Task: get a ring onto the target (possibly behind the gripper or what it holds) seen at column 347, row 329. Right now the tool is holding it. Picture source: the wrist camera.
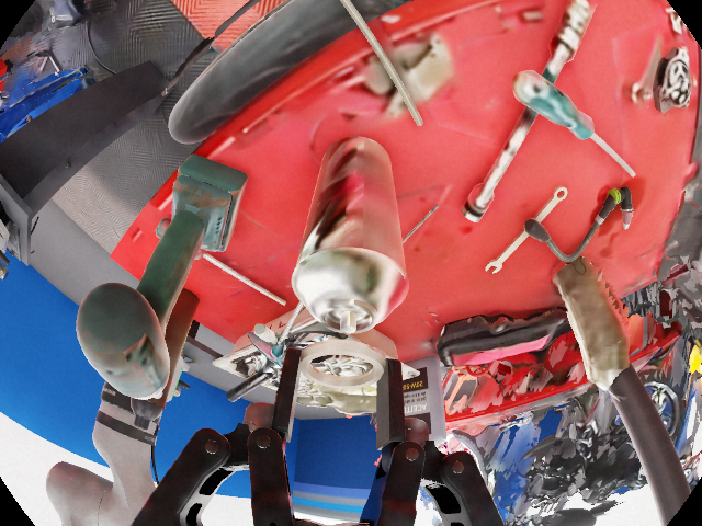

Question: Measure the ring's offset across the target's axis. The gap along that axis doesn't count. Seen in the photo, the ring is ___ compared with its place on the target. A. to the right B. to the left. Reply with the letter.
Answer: B
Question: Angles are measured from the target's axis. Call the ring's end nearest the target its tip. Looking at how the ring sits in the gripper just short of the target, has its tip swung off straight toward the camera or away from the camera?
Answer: Its tip has swung 7° away from the camera.
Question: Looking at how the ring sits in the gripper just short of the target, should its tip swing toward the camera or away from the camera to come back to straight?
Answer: Its tip should swing 7° toward the camera.
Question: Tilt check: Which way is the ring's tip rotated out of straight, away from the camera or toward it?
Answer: The tip is rotated 7° away from the camera.
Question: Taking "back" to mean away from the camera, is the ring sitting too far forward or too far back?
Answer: too far forward
